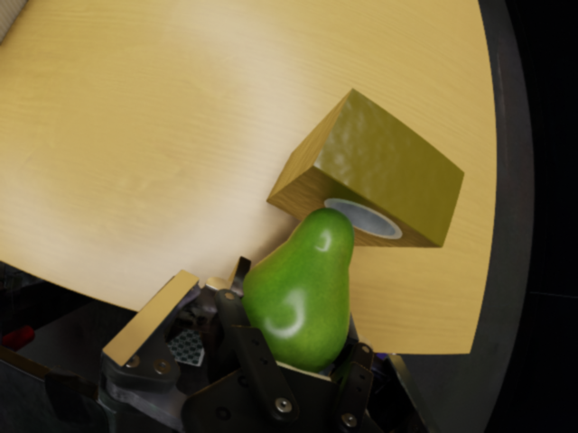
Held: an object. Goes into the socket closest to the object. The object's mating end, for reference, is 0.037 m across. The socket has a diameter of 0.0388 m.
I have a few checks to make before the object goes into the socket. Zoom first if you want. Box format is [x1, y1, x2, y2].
[210, 150, 440, 380]
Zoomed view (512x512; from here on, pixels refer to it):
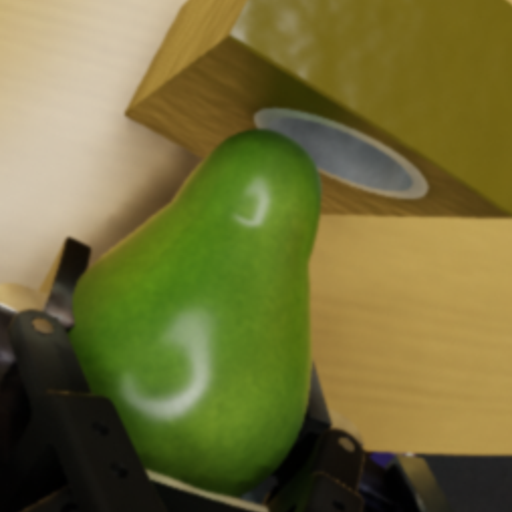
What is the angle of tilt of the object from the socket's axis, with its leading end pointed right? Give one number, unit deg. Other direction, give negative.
-1
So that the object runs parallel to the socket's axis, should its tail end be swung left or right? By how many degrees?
Left, 1 degree
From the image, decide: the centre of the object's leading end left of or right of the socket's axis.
Left
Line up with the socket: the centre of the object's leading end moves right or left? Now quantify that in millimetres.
Right, 15 mm
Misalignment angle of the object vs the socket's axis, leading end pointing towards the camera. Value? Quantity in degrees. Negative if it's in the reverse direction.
-1
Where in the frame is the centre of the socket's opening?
(339, 156)
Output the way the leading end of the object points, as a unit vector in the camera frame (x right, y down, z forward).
[0.43, -0.88, 0.20]
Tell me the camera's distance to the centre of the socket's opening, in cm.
16.6 cm
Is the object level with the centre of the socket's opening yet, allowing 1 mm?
Yes
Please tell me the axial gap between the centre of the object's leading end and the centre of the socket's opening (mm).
0 mm
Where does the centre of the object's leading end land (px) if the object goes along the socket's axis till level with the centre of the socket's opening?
(283, 136)
